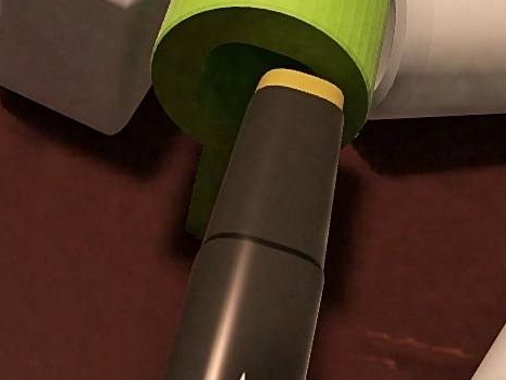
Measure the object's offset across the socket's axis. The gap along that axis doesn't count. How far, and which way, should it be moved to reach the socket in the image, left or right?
5 mm left
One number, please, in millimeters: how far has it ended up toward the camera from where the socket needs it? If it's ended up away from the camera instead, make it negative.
+3 mm
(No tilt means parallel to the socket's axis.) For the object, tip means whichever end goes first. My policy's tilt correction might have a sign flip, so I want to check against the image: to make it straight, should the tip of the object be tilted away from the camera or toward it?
The tip should be tilted away from the camera.
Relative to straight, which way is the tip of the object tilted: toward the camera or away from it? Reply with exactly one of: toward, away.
toward
